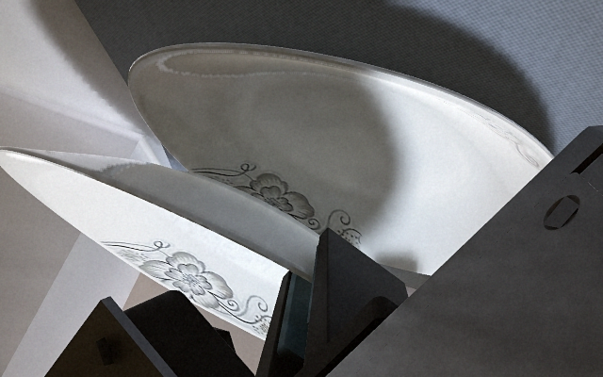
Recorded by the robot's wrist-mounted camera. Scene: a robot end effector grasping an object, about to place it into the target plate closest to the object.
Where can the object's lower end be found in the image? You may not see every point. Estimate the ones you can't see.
(257, 238)
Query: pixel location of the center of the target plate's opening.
(340, 191)
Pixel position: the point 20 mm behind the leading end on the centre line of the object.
(237, 275)
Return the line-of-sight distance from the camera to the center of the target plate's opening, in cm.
26.9 cm
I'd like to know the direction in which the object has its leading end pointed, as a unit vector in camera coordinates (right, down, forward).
[0.45, -0.82, 0.36]
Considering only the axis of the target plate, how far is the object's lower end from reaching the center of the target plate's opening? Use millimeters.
36.3 mm
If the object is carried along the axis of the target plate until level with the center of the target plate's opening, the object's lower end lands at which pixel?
(285, 174)
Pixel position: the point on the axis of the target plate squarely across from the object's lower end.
(315, 258)
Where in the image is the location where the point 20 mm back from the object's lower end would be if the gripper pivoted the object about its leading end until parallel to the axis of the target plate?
(241, 277)
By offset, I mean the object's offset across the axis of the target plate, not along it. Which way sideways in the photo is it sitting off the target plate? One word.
left
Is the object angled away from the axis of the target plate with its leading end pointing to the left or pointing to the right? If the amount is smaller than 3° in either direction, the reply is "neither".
Right
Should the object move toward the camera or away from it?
toward
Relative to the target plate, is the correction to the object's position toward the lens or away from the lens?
Toward the lens
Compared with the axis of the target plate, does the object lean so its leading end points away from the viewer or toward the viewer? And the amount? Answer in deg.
1° away
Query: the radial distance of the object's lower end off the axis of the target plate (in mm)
29.8
